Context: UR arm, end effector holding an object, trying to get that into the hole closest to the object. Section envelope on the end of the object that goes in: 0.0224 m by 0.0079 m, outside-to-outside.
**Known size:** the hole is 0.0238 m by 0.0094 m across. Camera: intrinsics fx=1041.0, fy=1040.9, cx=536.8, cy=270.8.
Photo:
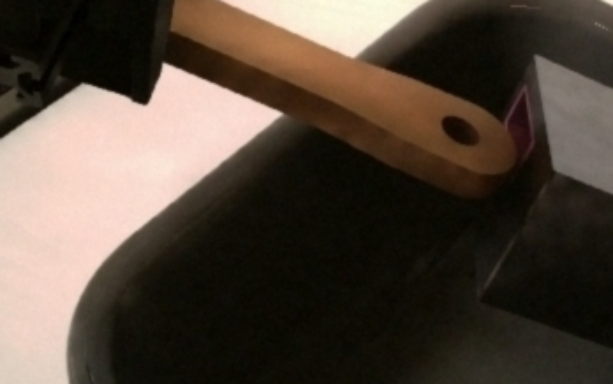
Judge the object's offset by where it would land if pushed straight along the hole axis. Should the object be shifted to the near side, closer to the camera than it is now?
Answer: No
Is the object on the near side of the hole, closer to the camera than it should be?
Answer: Yes
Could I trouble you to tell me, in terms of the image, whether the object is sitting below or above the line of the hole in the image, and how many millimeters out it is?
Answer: Below, 8.0 mm
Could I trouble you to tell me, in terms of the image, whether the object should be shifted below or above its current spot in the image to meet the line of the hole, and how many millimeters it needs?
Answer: Above, 8.0 mm
